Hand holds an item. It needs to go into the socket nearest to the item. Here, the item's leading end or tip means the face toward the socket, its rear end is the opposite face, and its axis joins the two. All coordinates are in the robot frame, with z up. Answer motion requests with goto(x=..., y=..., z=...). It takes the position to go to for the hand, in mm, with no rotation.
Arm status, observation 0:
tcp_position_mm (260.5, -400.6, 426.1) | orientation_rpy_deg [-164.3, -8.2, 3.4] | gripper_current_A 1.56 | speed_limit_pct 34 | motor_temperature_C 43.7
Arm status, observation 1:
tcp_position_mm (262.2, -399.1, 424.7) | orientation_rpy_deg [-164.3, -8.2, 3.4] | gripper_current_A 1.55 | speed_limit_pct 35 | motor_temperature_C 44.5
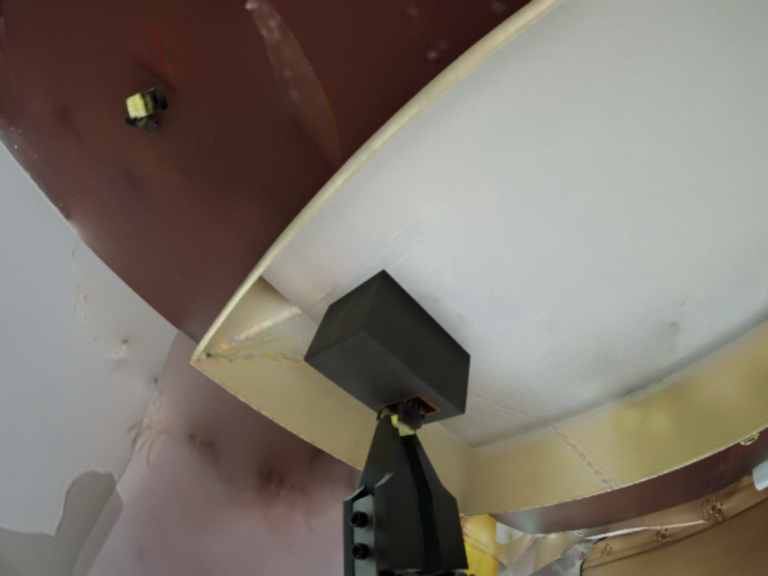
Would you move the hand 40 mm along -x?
goto(x=222.2, y=-399.1, z=424.7)

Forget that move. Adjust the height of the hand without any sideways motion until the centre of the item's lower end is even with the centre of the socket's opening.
goto(x=262.2, y=-399.1, z=423.3)
